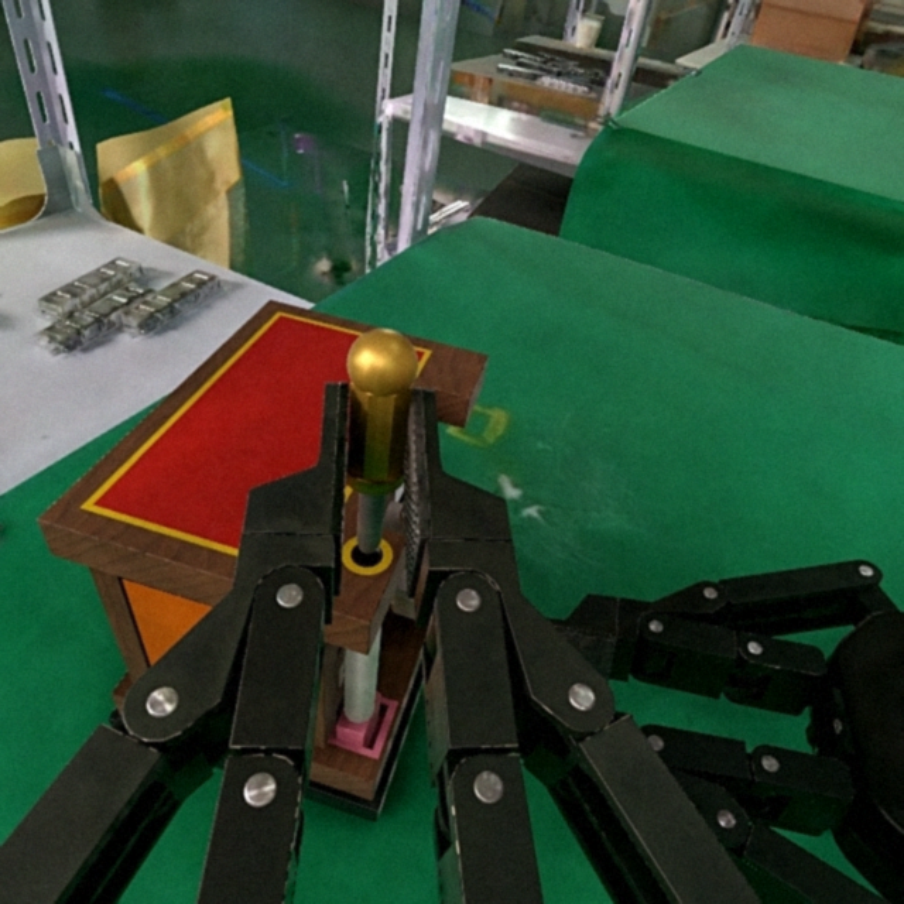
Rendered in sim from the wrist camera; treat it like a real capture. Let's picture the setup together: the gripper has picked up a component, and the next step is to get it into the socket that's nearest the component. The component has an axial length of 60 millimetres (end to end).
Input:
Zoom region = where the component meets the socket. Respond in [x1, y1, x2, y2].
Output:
[270, 460, 450, 640]
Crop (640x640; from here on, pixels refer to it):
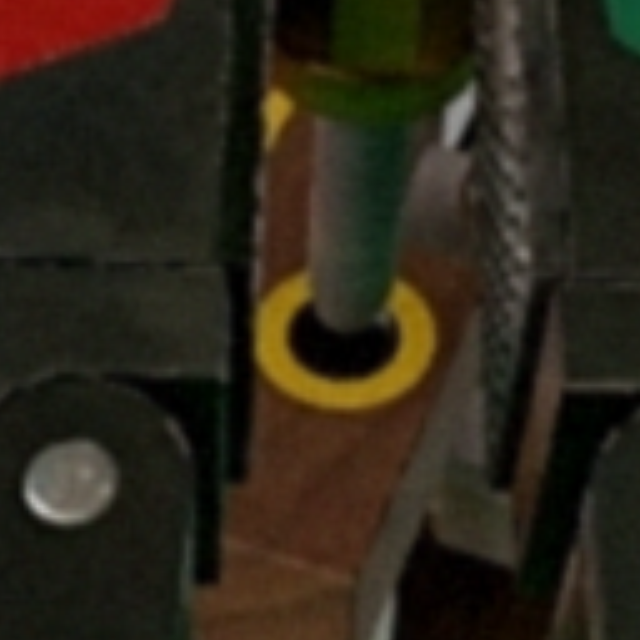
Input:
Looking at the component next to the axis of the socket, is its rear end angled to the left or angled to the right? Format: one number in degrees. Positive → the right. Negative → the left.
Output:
1
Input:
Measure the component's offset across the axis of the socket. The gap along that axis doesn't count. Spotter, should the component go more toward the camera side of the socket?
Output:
No
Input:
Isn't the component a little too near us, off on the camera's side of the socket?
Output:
Yes
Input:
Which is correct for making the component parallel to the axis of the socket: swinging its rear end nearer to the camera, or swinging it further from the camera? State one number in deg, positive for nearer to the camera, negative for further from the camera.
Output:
2
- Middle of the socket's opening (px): (344, 335)
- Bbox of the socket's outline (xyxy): [294, 296, 395, 375]
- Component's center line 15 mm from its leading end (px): (360, 155)
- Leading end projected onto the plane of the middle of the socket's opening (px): (345, 363)
